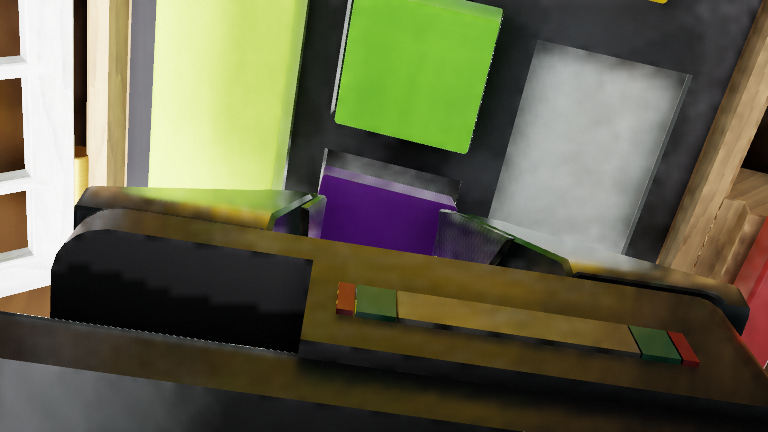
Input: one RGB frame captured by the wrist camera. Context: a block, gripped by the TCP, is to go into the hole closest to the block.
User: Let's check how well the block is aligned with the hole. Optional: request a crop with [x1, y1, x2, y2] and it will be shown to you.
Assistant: [240, 70, 560, 390]
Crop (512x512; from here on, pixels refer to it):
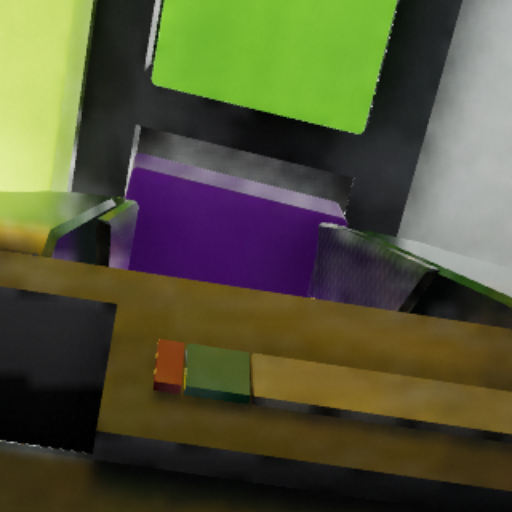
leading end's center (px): (212, 275)
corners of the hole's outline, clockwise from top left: (134, 123), (355, 177), (308, 360), (105, 309)
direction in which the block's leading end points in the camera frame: [-0.03, -0.23, 0.97]
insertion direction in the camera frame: [0.18, -0.47, 0.87]
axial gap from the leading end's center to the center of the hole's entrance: 9 mm
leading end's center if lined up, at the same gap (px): (212, 278)
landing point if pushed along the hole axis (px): (224, 243)

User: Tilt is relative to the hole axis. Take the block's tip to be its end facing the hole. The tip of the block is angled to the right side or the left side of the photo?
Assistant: It is angled to the left side.

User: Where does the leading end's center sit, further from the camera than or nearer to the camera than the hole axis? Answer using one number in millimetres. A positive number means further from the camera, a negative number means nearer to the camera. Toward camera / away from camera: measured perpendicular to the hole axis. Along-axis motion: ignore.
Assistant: 0

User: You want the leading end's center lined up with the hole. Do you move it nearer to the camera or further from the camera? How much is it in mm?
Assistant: 0 mm

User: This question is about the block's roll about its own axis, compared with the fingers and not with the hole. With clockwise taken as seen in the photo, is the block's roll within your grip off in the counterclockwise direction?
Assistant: No

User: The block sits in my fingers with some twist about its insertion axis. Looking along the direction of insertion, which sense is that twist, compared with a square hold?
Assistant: Clockwise

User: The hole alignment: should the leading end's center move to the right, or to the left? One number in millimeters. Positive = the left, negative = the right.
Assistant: 0

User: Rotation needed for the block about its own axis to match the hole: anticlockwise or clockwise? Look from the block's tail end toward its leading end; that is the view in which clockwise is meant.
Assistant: anticlockwise

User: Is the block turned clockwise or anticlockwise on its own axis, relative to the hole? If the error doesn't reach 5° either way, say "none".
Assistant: none

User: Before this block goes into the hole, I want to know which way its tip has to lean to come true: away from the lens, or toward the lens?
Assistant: Toward the lens

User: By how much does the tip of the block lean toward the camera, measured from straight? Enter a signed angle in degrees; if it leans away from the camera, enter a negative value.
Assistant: -18°
